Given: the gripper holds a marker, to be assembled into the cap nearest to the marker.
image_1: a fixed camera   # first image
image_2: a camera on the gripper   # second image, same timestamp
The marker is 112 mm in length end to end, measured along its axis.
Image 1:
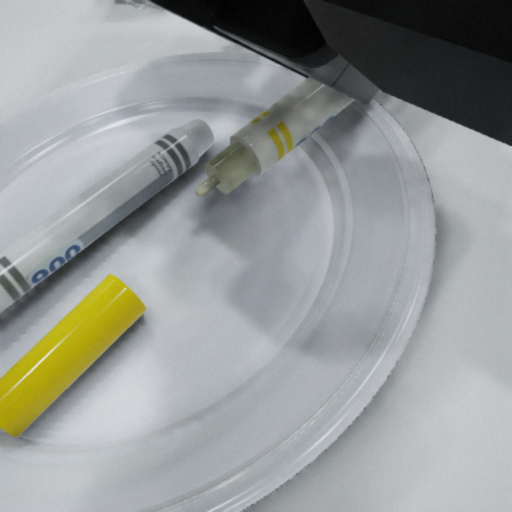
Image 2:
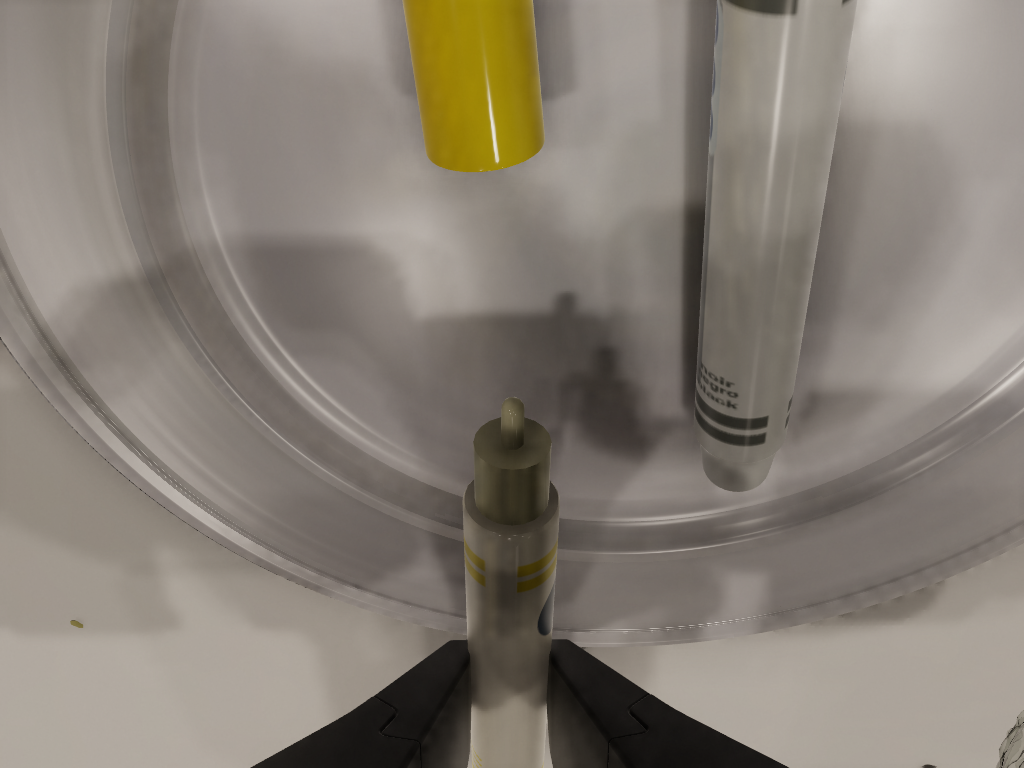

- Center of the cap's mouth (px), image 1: (128, 292)
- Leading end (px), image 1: (196, 194)
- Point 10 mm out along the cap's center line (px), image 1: (153, 267)
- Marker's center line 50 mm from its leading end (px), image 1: (317, 100)
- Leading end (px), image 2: (513, 399)
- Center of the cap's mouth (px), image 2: (485, 145)
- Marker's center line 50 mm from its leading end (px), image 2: (509, 624)
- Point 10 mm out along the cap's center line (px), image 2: (494, 218)
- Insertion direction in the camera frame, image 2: [-0.10, -0.78, -0.62]
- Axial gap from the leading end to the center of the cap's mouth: 32.0 mm
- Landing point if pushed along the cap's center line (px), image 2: (486, 181)
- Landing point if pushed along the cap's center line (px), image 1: (113, 272)
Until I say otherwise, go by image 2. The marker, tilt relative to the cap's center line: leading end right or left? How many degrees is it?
Right, 6°
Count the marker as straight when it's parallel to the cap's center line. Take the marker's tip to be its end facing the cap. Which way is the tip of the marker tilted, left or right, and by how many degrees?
Right, 6 degrees
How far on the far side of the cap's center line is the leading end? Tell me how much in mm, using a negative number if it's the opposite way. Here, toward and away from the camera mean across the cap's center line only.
-9.5
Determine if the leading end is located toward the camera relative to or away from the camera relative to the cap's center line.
Toward
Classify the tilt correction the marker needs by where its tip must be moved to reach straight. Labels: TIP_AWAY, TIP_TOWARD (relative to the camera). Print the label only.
TIP_AWAY
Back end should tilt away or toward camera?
toward
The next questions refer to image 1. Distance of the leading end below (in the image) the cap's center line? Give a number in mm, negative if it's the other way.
-6.5
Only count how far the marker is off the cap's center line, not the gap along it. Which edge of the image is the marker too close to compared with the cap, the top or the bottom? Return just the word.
top
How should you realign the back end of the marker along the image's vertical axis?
Tilt it up
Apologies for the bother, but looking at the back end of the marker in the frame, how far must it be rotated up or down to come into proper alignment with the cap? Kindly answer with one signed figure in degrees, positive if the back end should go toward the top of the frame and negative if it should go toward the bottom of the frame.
+5°
